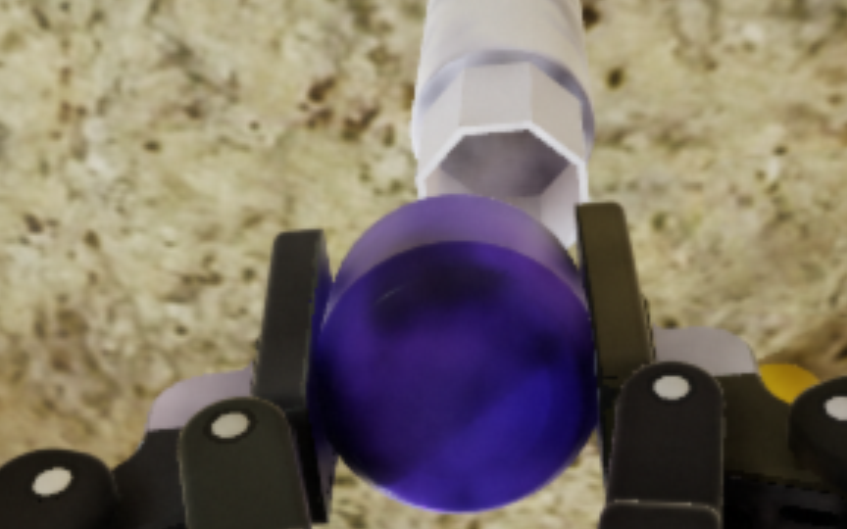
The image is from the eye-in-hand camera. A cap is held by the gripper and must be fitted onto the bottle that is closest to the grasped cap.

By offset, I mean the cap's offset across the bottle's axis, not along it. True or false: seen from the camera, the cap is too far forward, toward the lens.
True

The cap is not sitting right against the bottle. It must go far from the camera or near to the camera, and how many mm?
Far from the camera, by 5.5 mm.

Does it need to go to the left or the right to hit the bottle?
right

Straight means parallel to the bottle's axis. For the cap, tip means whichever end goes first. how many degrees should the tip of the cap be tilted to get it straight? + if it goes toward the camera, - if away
+14°

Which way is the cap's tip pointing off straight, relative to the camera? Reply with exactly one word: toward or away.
away
